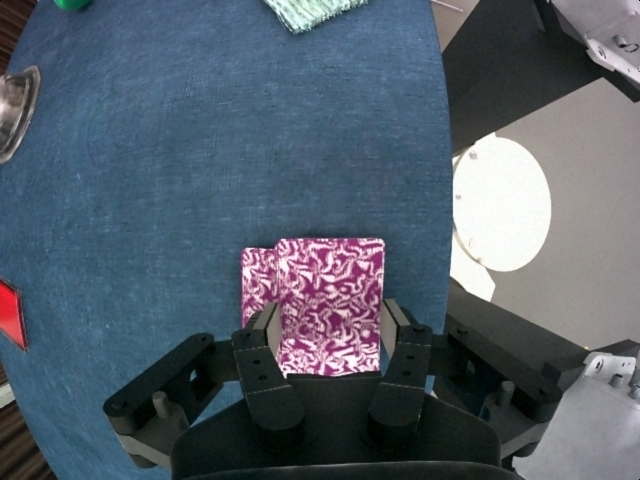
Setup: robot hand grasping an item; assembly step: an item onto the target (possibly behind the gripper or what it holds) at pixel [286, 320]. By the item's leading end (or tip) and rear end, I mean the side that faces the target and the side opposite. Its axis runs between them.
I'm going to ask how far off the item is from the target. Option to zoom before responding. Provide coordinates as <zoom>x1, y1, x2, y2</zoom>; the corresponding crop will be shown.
<zoom>170, 180, 440, 450</zoom>
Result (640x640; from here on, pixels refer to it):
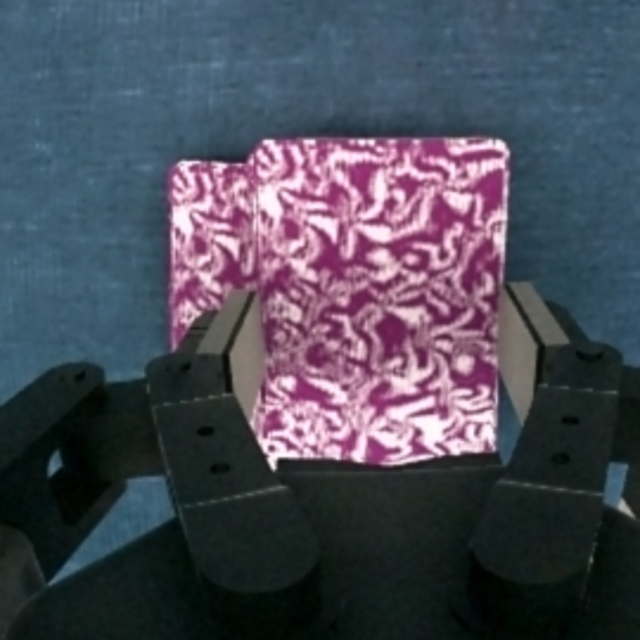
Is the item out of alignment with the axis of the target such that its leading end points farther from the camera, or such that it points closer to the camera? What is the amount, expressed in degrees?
5.0° closer
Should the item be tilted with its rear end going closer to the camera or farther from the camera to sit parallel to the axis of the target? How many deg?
5.0° closer
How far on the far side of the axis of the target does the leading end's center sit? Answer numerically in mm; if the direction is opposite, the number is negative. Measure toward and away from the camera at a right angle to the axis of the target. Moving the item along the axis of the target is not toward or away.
-12
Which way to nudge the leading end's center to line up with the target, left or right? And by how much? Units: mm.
26 mm left
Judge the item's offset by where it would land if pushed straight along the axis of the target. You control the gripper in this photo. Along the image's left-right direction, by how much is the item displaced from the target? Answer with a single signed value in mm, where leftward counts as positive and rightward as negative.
-26 mm
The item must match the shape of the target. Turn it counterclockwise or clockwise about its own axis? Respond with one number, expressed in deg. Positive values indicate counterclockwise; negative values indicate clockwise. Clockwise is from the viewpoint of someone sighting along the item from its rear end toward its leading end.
-4.2
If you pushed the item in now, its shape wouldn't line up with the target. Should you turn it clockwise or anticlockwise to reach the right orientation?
Turn it clockwise.
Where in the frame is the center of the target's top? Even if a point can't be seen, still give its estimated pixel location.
x=276, y=332
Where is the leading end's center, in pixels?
x=380, y=322
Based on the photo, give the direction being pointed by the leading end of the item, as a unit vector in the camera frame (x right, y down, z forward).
[0.00, -0.14, 0.99]
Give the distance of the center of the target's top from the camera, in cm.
17.6 cm
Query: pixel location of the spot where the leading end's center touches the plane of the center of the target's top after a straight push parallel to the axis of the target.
x=379, y=306
